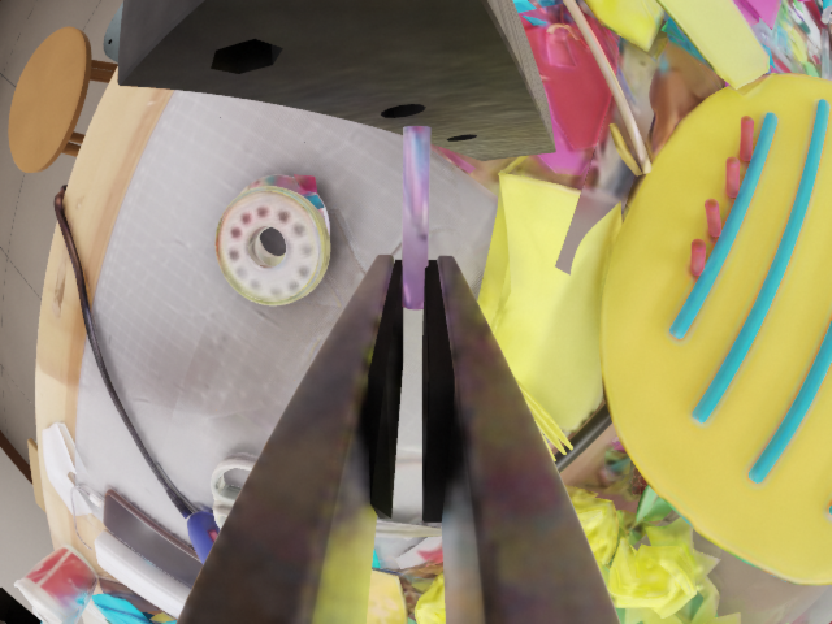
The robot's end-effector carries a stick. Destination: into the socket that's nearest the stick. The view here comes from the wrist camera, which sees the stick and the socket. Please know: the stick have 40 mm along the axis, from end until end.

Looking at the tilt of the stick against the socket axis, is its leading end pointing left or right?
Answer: Right
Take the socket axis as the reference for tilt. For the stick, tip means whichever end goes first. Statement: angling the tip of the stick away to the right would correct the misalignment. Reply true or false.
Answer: false
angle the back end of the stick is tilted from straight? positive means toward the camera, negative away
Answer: -5°
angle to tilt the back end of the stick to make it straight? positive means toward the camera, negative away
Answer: +5°
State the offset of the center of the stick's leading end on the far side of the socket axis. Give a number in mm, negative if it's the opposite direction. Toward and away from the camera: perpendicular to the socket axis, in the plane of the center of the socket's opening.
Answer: 4.4
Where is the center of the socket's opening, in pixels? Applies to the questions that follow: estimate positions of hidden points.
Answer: (403, 111)
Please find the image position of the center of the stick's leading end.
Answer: (417, 127)
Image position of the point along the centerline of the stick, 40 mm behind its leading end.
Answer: (414, 303)
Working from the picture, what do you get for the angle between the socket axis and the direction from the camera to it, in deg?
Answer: 74°
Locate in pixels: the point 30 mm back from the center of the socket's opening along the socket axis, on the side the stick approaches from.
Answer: (424, 253)
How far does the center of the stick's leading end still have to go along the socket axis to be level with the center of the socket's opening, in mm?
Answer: 2.8 mm
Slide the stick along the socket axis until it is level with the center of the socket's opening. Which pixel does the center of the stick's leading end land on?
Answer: (415, 115)
